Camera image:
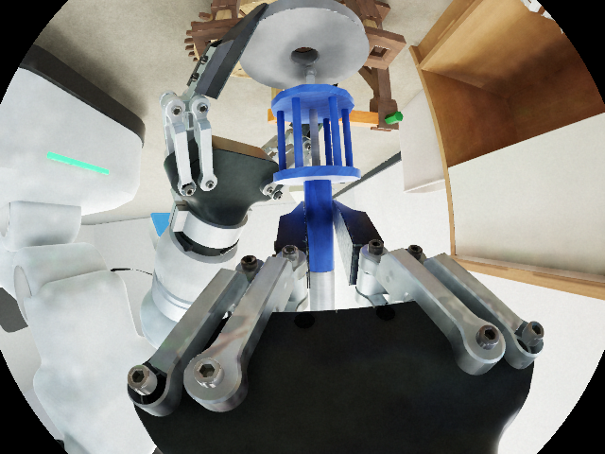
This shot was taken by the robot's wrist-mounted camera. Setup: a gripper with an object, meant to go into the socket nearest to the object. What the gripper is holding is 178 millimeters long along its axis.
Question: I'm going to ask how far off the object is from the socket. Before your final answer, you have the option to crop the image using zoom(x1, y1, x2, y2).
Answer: zoom(250, 20, 350, 120)
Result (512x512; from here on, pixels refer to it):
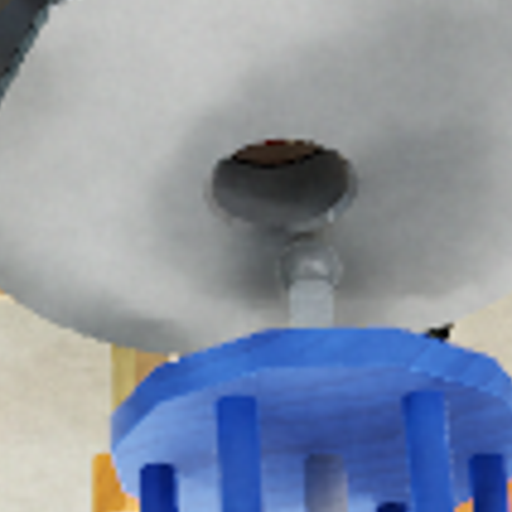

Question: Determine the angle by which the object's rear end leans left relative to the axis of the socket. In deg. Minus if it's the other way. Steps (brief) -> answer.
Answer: Leading end at [306, 245]
30 mm back along its center line: [322, 446]
If it were straight, that would be at [329, 434]
The difference has a component of 8.5 px left
At about 8.56 px/mm, that's 8.5 / 8.56 = 1.0 mm
Its rear end leans asin(1.0 / 30) = 2° that way, so its leading end points right
Answer: 2

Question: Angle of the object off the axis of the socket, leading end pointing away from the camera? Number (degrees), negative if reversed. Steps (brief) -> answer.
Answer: Leading end at [306, 245]
30 mm back along its center line: [322, 446]
If it were straight, that would be at [329, 434]
The difference has a component of 12.5 px away from the camera
At about 4.12 px/mm, that's 12.5 / 4.12 = 3.0 mm
Its rear end leans asin(3.0 / 30) = 6° that way, so its leading end points toward the camera
Answer: -6

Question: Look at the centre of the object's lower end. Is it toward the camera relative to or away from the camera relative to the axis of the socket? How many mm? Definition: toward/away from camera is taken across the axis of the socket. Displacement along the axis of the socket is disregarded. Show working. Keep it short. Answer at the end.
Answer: Leading end at [306, 245], socket at [281, 189]
Gap along the axis ≈ 2.1 mm
Pushed straight in, it lands at [305, 233]
Its miss has a component of 46.5 px away from the camera
Scale that way ≈ 4.95 px/mm
Offset = 46.5 / 4.95 = 9.4 mm
Answer: away, 9.4 mm

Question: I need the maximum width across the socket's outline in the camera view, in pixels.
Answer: 145 px

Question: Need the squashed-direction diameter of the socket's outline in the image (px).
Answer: 90 px

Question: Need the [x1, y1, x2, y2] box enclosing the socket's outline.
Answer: [209, 142, 354, 232]

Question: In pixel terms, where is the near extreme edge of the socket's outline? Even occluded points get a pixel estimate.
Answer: [274, 142]

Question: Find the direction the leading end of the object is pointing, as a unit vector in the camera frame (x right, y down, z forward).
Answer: [-0.05, -0.99, -0.11]
